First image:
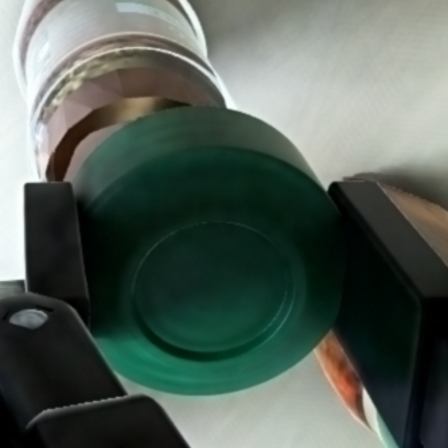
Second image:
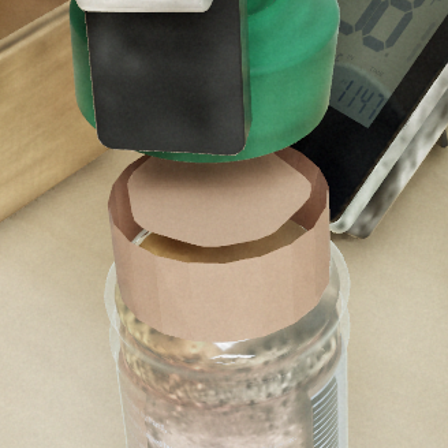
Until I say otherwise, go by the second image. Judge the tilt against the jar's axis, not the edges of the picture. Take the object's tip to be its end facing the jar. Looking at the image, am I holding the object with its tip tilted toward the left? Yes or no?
Yes
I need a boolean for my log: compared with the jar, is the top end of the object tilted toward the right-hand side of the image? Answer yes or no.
yes
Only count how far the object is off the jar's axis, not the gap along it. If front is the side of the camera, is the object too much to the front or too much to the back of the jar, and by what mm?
Too much to the back, 5.9 mm.
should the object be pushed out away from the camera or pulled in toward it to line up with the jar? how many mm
pulled in toward the camera, 5.9 mm
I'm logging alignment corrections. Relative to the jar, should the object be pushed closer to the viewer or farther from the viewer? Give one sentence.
It should be pushed closer to the viewer.
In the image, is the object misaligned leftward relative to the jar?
Yes
